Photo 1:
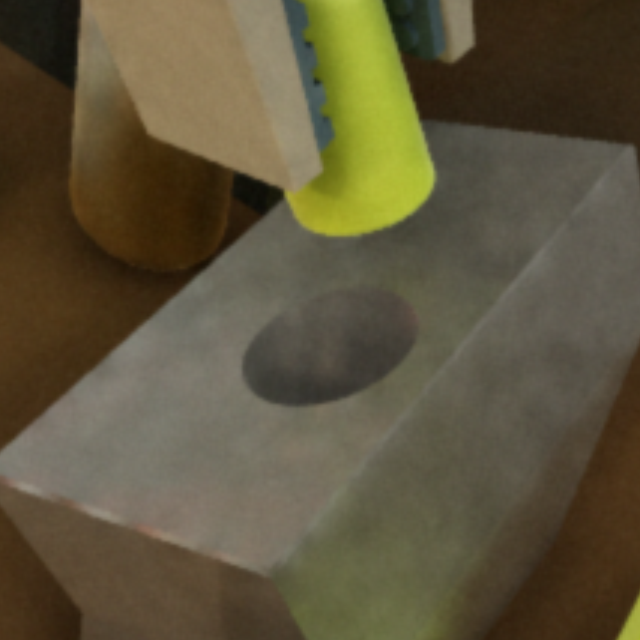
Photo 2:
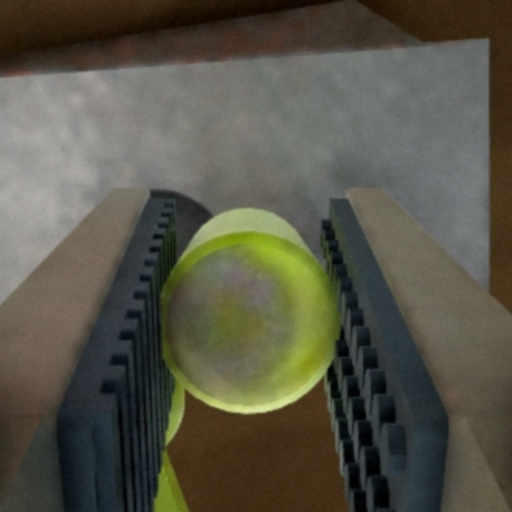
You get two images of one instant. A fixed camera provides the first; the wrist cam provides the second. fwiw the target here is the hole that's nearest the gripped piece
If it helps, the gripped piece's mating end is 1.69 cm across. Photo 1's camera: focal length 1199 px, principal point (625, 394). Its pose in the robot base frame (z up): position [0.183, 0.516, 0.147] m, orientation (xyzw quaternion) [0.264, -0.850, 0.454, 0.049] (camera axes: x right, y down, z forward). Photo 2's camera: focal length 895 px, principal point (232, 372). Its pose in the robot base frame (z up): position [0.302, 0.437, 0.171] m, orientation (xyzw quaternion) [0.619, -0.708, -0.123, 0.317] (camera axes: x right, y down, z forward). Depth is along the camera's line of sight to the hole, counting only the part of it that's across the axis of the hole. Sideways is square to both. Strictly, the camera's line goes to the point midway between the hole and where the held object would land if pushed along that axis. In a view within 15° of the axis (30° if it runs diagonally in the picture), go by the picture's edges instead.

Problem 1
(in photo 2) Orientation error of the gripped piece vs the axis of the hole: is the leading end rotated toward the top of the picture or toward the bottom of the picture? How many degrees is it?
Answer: 0.6° up

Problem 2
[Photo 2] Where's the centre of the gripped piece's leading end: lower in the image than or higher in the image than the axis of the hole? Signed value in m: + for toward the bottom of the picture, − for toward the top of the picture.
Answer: 0.000

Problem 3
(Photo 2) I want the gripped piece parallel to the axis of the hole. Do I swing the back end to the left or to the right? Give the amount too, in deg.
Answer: 0.3° right

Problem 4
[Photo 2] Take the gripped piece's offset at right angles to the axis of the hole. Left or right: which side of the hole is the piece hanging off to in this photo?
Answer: right

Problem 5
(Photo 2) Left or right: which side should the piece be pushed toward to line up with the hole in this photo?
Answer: left
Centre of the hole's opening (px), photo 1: (330, 343)
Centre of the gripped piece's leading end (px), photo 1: (366, 196)
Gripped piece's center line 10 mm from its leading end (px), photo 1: (339, 121)
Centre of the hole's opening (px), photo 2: (157, 263)
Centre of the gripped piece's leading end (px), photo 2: (246, 271)
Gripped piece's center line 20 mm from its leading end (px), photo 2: (247, 296)
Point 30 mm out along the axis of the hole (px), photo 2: (134, 295)
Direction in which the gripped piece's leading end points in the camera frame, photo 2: [0.01, -0.25, 0.97]
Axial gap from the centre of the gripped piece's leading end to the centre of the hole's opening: 0.012 m
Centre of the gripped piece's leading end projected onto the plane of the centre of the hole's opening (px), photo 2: (246, 261)
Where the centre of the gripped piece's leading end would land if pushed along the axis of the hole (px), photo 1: (396, 279)

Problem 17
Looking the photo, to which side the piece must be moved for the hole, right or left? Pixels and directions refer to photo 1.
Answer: Left

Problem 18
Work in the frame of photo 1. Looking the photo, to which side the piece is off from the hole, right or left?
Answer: Right
